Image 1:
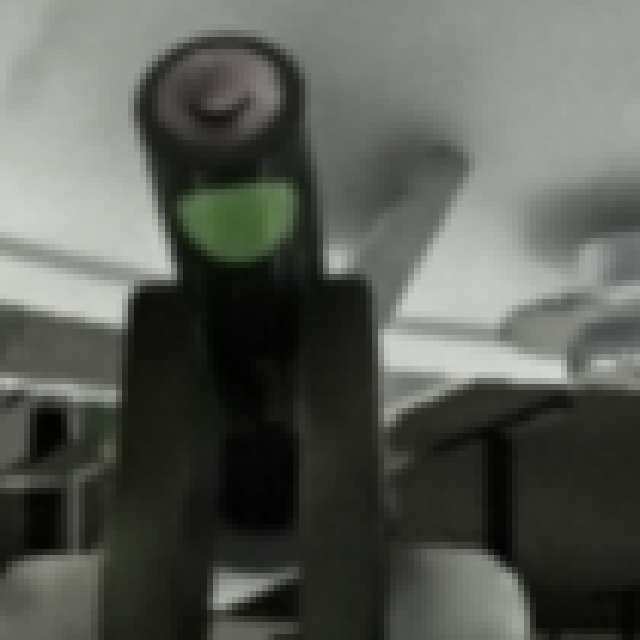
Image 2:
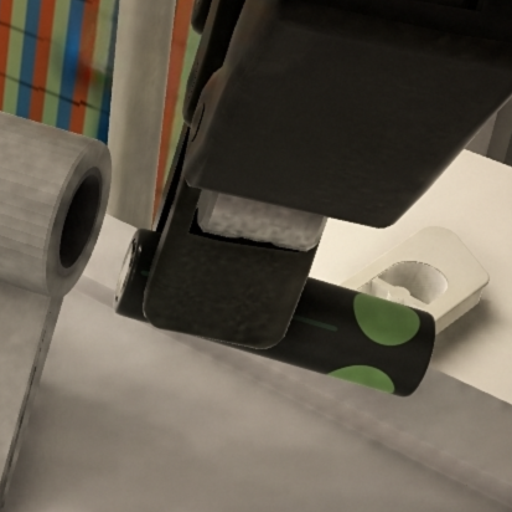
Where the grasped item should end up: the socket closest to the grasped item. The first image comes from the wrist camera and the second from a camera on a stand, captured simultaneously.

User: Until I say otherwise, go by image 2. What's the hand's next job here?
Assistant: Tilt the grasped item's tail end 22 deg toward the camera, pivoting on its leading end. Move the grasped item 5 mm up in the image and 5 mm toward the camera. Then slide it straight in.
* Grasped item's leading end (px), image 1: (271, 382)
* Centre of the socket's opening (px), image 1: (263, 463)
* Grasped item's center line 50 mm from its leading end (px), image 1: (218, 89)
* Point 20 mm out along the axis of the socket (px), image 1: (308, 422)
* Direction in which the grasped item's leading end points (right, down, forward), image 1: [0.19, 0.67, 0.72]
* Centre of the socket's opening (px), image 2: (79, 221)
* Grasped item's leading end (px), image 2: (124, 269)
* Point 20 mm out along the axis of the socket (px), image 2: (199, 258)
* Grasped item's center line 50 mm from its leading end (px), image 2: (422, 357)
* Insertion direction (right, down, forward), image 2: [-0.91, -0.30, 0.29]
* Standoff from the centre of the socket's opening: 8 mm
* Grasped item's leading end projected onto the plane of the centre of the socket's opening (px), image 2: (79, 255)
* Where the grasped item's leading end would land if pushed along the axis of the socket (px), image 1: (256, 400)
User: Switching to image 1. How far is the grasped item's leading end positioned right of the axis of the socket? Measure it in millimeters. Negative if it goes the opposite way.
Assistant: -1
